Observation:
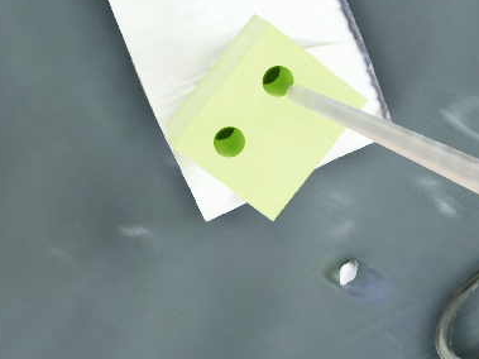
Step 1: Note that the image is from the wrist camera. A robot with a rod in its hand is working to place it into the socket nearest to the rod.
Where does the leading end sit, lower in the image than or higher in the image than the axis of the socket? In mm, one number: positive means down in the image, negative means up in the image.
2.2
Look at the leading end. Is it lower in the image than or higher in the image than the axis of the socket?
lower
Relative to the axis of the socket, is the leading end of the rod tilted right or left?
left
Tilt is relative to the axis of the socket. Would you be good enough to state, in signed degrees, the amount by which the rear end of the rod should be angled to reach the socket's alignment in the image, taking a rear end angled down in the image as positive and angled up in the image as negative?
+2.2°
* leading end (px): [294, 93]
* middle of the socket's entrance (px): [278, 81]
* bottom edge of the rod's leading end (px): [295, 102]
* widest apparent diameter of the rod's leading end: 18 px
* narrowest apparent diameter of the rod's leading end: 17 px
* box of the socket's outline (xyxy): [262, 65, 294, 97]
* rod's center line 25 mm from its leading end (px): [312, 101]
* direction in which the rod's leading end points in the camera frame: [-0.32, -0.04, 0.95]
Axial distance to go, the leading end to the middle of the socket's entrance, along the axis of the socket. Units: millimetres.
Unclear when looking along the axis: roughly 0 to 26 mm. A side view would settle it.
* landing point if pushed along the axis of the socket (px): [289, 88]
